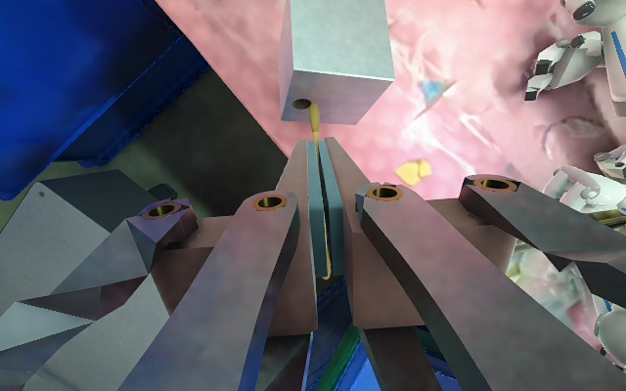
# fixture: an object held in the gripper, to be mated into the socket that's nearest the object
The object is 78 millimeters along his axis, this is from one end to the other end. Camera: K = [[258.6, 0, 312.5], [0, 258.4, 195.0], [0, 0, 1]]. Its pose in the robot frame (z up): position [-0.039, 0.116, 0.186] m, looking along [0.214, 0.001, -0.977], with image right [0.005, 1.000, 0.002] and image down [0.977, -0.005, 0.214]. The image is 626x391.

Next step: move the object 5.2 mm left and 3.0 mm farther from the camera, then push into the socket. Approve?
No. Tilt the object's back end 7.2° closer to the camera, pivoting on its leading end. Then make that move, and push it straight in.
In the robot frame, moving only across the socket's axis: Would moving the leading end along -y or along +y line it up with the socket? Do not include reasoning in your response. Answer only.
-y
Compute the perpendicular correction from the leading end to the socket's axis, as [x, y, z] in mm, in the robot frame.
[1.5, -5.1, -2.7]
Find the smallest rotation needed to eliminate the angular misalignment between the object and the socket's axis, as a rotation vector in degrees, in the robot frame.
[1, -7, 0]
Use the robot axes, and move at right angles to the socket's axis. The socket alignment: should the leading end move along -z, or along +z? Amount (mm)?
2.7 mm -z
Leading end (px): (313, 103)
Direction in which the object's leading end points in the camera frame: [-0.07, -0.99, 0.07]
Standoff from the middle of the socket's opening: 1.8 mm
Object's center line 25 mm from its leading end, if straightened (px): (316, 156)
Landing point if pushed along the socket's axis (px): (313, 99)
